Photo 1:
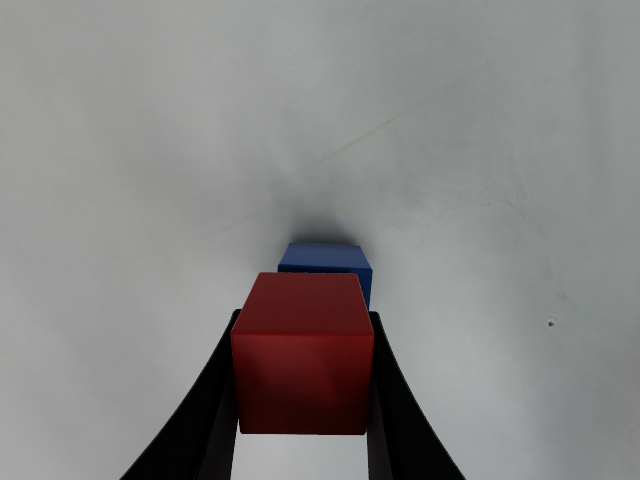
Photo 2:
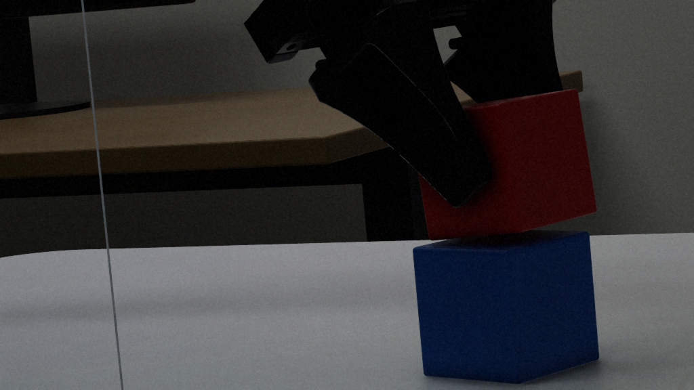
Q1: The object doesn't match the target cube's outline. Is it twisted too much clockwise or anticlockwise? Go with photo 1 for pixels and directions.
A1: anticlockwise

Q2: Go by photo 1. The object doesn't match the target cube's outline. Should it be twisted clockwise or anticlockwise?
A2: clockwise

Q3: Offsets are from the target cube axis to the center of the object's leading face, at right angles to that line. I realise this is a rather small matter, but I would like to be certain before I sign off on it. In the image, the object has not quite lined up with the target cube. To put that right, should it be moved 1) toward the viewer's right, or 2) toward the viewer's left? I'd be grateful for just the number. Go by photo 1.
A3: 1

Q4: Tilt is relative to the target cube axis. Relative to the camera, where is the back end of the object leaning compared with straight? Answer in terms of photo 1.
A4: Away from the camera

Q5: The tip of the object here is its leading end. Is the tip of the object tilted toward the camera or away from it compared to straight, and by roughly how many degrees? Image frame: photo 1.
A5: Toward the camera, 5°

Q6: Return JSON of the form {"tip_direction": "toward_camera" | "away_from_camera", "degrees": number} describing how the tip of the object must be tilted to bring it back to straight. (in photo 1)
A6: {"tip_direction": "away_from_camera", "degrees": 5}
